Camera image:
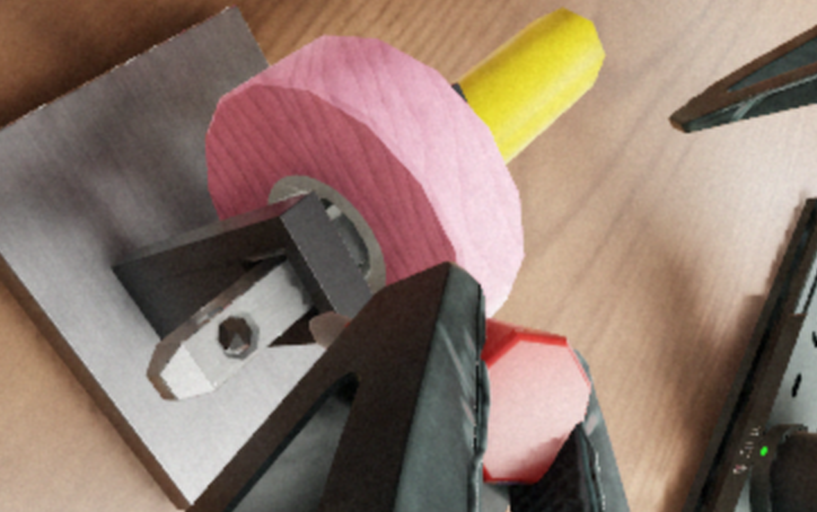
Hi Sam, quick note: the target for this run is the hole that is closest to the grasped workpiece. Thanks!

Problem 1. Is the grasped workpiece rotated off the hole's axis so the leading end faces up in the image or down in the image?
Up
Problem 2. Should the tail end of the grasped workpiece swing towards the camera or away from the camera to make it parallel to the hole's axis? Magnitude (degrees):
15° away
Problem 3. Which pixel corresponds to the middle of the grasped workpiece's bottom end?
(315,324)
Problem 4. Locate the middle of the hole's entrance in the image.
(237,334)
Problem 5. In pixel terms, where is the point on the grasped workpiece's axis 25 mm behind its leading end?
(384,352)
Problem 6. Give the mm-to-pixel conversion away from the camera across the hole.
4.7
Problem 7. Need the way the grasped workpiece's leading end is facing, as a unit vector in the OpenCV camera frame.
[-0.41, -0.21, 0.89]
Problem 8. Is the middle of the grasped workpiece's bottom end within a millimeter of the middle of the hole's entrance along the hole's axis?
No
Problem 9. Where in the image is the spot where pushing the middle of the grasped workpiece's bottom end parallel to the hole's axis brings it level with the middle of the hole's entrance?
(236,332)
